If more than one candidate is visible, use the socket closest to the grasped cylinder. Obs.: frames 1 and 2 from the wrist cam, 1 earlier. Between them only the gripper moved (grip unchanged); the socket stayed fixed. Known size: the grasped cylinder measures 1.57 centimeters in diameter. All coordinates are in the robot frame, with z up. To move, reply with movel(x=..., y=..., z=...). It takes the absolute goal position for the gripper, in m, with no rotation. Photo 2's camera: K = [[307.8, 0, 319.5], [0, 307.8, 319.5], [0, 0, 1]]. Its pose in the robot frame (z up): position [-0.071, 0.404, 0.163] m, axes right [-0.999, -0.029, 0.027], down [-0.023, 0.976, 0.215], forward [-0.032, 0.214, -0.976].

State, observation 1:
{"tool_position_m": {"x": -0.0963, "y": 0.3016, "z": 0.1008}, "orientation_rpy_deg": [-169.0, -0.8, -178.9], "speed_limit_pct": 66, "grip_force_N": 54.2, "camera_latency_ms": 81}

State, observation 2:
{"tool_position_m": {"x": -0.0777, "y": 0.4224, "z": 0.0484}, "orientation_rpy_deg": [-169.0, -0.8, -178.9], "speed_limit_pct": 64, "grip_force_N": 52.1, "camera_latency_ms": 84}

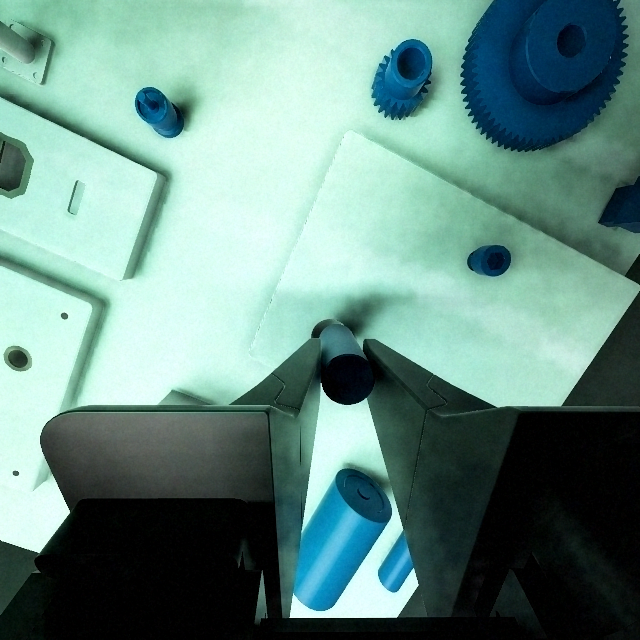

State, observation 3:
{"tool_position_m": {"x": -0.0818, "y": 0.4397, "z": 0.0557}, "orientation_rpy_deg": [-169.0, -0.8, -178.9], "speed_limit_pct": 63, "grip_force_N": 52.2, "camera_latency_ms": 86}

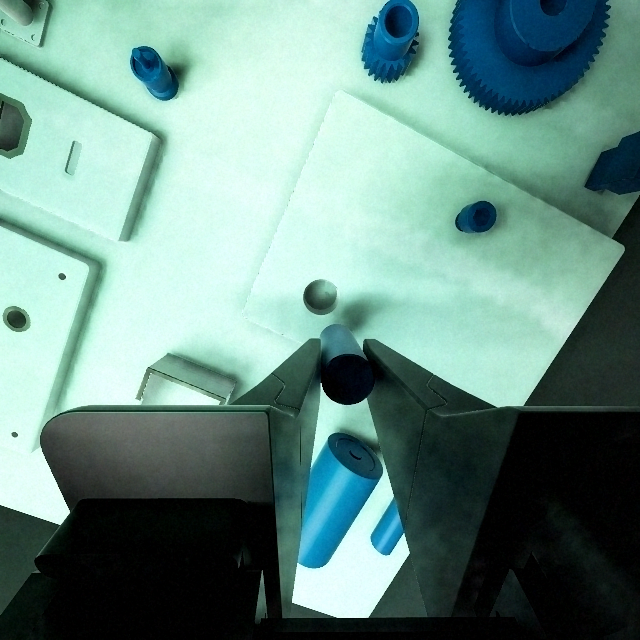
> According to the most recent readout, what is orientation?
[-169.0, -0.8, -178.9]

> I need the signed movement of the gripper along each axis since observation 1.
{"x": 0.0145, "y": 0.1381, "z": -0.0451}

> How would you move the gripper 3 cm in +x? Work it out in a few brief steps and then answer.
Now at {"x": -0.0818, "y": 0.4397, "z": 0.0557}
Move by {"x": 0.0300, "y": 0.0000, "z": 0.0000}
x: -0.0818 + 0.0300 = -0.0518
y: 0.4397 + 0.0000 = 0.4397
z: 0.0557 + 0.0000 = 0.0557
=> movel(x=-0.0518, y=0.4397, z=0.0557)
